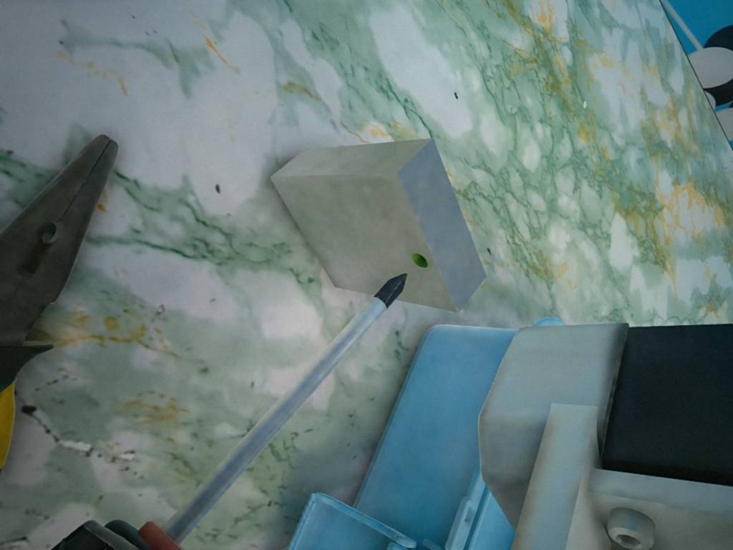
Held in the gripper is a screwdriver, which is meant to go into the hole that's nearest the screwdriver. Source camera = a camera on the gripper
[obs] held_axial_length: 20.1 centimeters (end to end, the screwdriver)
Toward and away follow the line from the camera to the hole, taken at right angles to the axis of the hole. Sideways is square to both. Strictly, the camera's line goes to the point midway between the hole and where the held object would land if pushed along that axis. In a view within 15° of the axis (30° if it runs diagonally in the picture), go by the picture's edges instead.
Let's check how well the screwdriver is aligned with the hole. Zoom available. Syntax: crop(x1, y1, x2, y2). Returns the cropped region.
crop(350, 210, 460, 320)
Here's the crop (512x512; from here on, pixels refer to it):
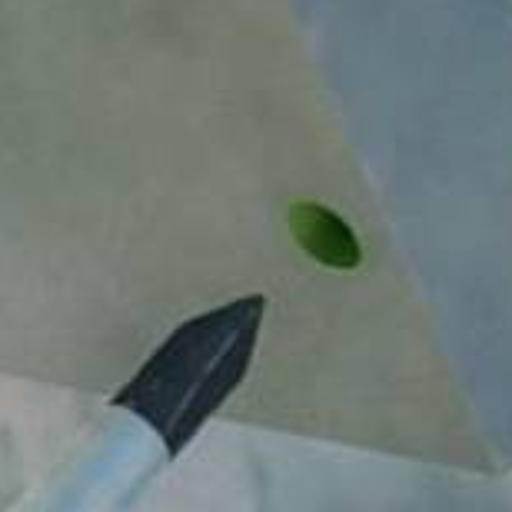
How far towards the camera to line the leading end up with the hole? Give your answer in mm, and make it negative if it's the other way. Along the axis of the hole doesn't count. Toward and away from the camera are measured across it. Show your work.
Leading end at [259, 298], hole at [323, 235]
Gap along the axis ≈ 12.4 mm
Pushed straight in, it lands at [354, 190]
Its miss has a component of 54.6 px closer to the camera
Scale that way ≈ 7.41 px/mm
Offset = 54.6 / 7.41 = 7.4 mm
Answer: -7.4
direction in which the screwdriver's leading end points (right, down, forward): [0.61, -0.63, 0.48]
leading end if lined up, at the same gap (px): [230, 341]
